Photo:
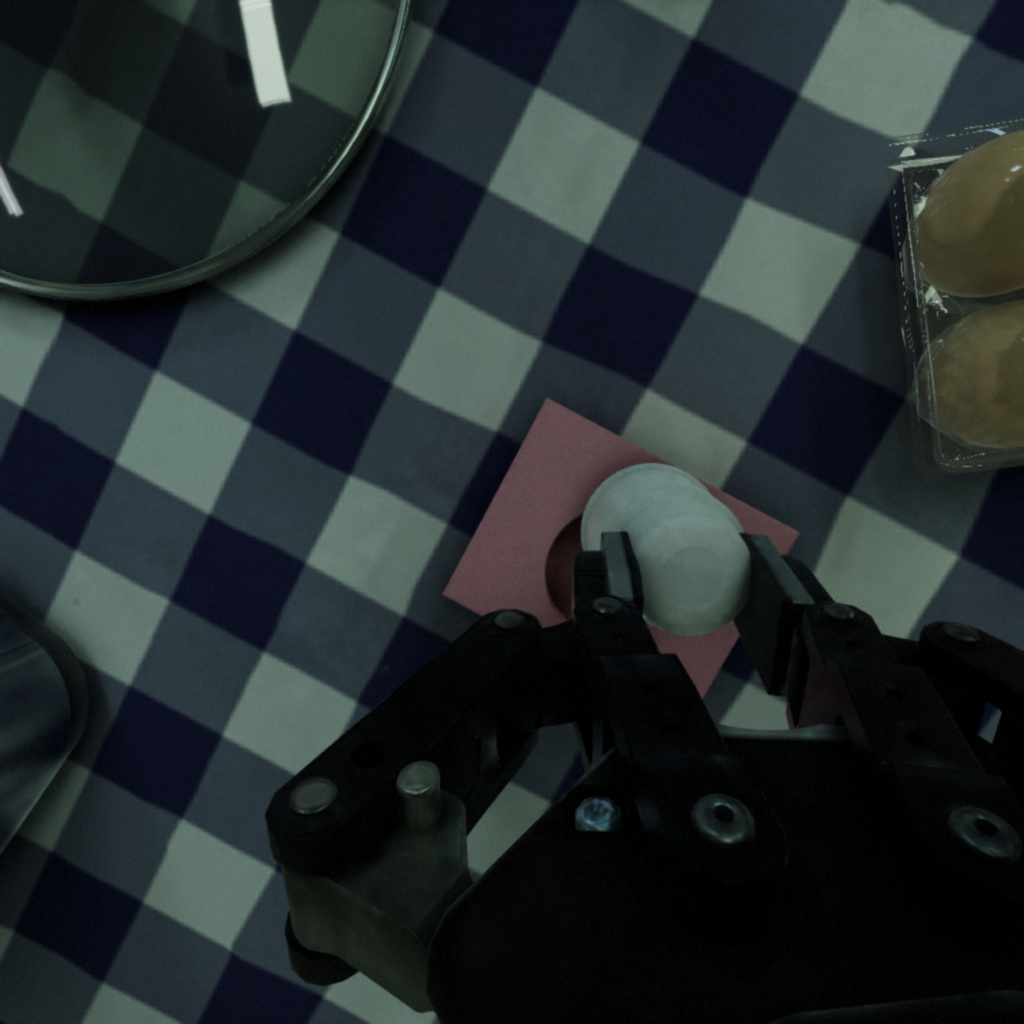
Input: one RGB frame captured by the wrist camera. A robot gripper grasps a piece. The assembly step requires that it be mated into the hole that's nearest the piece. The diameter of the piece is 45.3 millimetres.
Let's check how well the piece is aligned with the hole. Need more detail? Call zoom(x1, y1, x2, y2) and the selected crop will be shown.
zoom(440, 370, 800, 730)
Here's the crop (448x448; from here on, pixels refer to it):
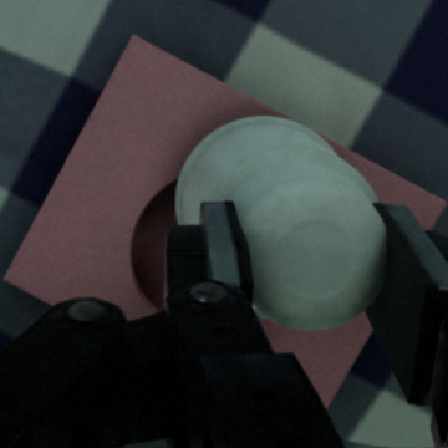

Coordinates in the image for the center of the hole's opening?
(217, 256)

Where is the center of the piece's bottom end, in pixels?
(260, 201)

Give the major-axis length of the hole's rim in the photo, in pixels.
176 px

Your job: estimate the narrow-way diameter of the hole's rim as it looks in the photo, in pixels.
171 px

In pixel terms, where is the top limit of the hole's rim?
(218, 169)

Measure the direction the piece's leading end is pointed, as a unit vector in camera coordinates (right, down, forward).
[0.07, -0.12, 0.99]

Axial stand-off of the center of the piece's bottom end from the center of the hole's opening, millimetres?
Hard to tell when looking along the axis: about 0 to 10 mm. A side view would help.

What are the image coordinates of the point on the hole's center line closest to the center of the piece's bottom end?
(218, 258)

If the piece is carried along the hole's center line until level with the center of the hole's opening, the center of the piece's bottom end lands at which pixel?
(259, 200)

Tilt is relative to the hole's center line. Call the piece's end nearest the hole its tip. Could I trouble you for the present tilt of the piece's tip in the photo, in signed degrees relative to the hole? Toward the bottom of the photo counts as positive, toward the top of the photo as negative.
-2°

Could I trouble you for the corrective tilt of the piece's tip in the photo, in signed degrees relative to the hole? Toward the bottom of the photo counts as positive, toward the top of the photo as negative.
+2°

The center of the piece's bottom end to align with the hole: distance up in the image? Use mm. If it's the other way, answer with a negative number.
-15.3

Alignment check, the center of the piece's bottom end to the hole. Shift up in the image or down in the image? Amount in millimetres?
Down, 15.3 mm

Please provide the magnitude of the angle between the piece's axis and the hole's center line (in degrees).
2°

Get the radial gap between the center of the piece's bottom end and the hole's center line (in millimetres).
18.8 mm
